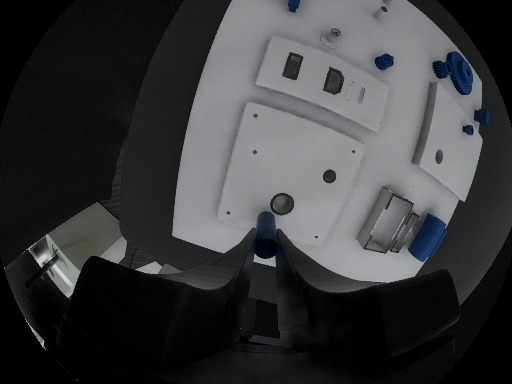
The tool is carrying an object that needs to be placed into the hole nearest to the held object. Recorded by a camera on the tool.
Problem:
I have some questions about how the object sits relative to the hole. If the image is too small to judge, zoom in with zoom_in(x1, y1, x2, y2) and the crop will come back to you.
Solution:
zoom_in(220, 170, 330, 280)
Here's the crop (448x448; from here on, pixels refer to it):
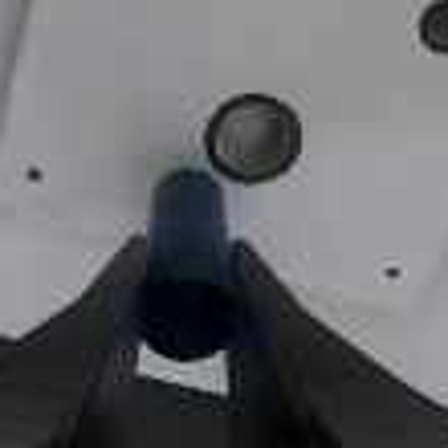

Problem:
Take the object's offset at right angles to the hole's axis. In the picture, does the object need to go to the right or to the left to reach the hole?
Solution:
It needs to go to the right.

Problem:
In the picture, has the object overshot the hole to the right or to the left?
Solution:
It has overshot to the left.

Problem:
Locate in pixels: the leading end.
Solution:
(187, 201)

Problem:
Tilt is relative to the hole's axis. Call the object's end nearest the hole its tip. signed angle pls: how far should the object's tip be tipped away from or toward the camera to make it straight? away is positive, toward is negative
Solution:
-5.4°

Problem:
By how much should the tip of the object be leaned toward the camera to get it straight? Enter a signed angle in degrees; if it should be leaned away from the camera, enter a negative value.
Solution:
5.4°

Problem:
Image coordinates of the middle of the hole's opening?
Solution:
(253, 140)

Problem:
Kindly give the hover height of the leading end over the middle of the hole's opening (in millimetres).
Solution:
5.8

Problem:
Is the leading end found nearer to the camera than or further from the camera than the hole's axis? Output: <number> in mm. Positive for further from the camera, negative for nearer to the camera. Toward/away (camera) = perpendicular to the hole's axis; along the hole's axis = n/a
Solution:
10.7

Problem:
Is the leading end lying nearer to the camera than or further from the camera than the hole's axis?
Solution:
Further

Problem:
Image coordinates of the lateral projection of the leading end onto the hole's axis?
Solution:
(256, 151)

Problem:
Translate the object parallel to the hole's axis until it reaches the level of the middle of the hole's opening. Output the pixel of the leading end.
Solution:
(187, 189)

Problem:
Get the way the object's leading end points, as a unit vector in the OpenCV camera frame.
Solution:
[0.06, -0.24, 0.97]
